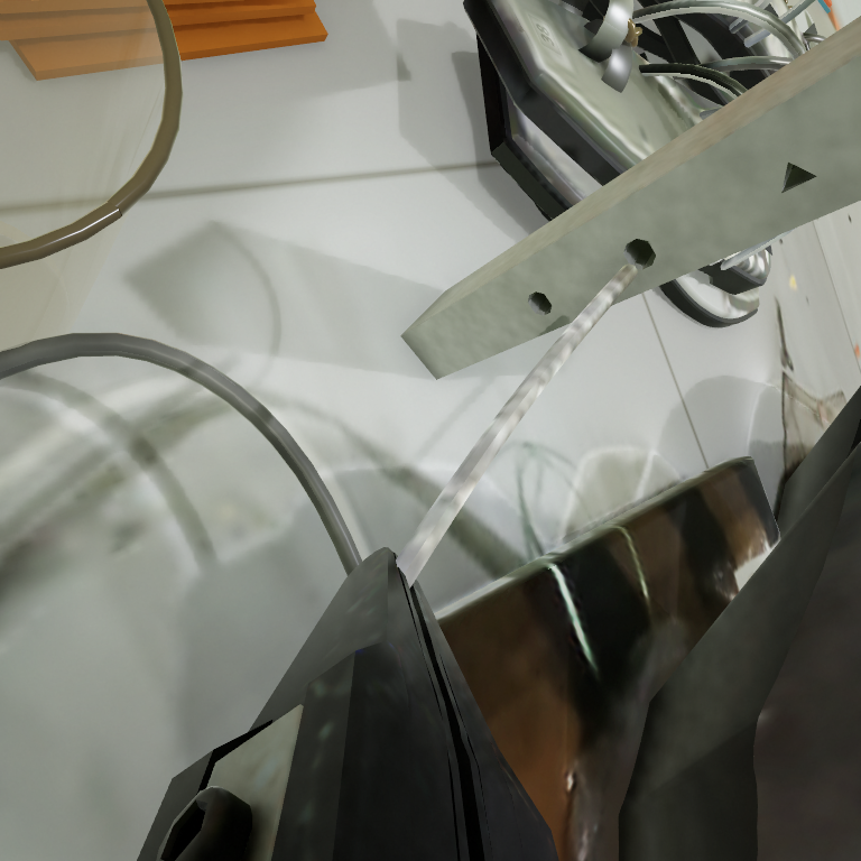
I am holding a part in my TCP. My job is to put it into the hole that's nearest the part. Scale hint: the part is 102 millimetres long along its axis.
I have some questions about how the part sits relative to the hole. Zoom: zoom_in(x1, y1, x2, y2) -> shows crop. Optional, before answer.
zoom_in(520, 170, 690, 340)
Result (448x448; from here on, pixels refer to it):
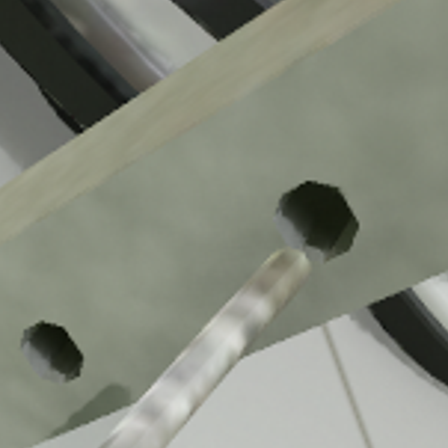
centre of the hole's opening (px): [315, 222]
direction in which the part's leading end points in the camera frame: [0.56, -0.67, 0.49]
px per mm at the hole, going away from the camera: 10.4
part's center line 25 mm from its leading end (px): [170, 434]
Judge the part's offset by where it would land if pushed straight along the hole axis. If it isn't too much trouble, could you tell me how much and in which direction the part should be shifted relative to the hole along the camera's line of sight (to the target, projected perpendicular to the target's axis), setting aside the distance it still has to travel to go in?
4 mm away from the camera
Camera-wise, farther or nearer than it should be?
Nearer
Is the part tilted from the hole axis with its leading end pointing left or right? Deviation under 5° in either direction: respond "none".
none
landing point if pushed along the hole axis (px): [339, 192]
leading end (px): [290, 266]
